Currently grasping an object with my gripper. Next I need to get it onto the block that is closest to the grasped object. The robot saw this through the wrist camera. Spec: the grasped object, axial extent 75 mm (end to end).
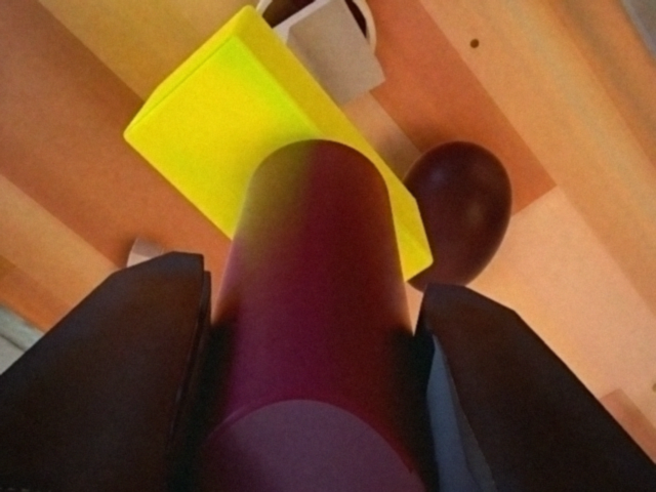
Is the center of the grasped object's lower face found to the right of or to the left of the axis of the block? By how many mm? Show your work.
Leading end at (317, 205), block at (287, 204)
Gap along the axis ≈ 3.4 mm
Pushed straight on, it lands at (317, 197)
Its miss has a component of 29.1 px to the right
Scale that way ≈ 5.21 px/mm
Offset = 29.1 / 5.21 = 5.6 mm
=> Right, 5.6 mm
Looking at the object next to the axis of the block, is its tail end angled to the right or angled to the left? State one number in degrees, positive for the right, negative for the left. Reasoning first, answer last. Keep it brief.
Leading end at (317, 205)
50 mm back along its center line: (308, 402)
If it were straight, that would be at (316, 401)
The difference has a component of 8.3 px to the left
At about 8.49 px/mm, that's 8.3 / 8.49 = 1.0 mm
Its tail end leans asin(1.0 / 50) = 1° that way, so its leading end points to the right
=> -1
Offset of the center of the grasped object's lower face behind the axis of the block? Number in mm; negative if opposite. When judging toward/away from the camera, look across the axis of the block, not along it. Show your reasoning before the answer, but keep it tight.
Leading end at (317, 205), block at (287, 204)
Gap along the axis ≈ 3.4 mm
Pushed straight on, it lands at (317, 197)
Its miss has a component of 8.8 px toward the viewer
Scale that way ≈ 4.65 px/mm
Offset = 8.8 / 4.65 = 1.9 mm
=> -1.9
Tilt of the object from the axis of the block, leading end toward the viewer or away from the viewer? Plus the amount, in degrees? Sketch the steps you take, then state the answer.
If it were straight, the object would be seen about 27° from end-on
It's seen about 28° from end-on
Its tail end leans 28 - 27 = 1° away from the viewer, so its leading end points toward the viewer
=> Toward, 1 degree
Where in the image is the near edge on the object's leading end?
(321, 137)
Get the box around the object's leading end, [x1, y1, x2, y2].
[245, 137, 389, 265]
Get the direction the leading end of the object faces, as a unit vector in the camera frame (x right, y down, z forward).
[0.01, -0.52, 0.85]
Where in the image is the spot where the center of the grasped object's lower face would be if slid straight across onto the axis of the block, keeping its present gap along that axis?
(286, 212)
